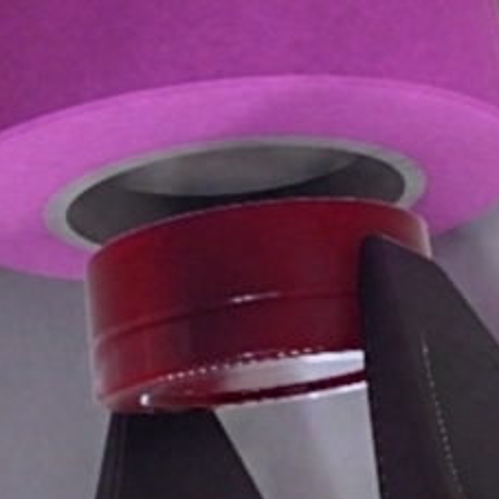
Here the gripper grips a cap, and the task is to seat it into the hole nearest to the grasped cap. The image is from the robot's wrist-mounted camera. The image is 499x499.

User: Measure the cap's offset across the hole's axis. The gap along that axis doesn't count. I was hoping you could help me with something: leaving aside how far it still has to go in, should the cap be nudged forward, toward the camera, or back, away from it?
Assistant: back
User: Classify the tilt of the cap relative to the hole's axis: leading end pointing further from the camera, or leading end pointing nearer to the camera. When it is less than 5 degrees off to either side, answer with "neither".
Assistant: neither
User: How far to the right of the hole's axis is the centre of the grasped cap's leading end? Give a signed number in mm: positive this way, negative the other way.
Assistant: 2.0
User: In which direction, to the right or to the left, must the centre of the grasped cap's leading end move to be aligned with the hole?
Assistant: Left
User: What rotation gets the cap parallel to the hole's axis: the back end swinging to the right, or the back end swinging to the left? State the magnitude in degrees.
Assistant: Left, 1 degree
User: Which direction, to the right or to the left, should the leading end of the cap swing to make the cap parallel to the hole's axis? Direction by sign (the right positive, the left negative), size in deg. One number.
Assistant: 1
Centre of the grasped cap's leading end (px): (257,252)
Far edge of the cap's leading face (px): (259,289)
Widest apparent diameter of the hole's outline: 341 px
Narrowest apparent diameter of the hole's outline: 106 px
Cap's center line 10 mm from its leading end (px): (266,329)
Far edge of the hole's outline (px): (243,253)
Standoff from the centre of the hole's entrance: 7.0 mm
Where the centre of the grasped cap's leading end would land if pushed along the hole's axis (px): (252,202)
